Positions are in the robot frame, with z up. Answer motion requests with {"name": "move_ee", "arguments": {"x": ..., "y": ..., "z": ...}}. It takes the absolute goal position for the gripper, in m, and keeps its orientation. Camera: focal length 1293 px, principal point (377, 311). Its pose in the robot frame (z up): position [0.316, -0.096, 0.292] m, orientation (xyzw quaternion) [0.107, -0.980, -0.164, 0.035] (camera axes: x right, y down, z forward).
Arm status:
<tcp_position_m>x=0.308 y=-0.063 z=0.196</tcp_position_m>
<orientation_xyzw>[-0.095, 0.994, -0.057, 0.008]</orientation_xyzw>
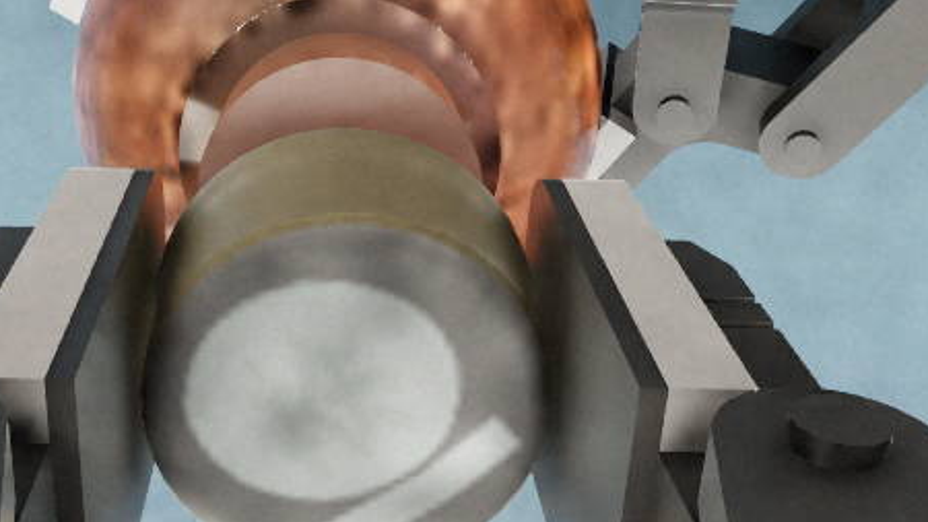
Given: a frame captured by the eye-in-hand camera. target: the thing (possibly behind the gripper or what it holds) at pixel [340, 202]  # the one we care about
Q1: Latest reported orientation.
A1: [-0.095, 0.994, -0.057, 0.008]

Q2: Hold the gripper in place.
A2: {"name": "move_ee", "arguments": {"x": 0.308, "y": -0.063, "z": 0.196}}
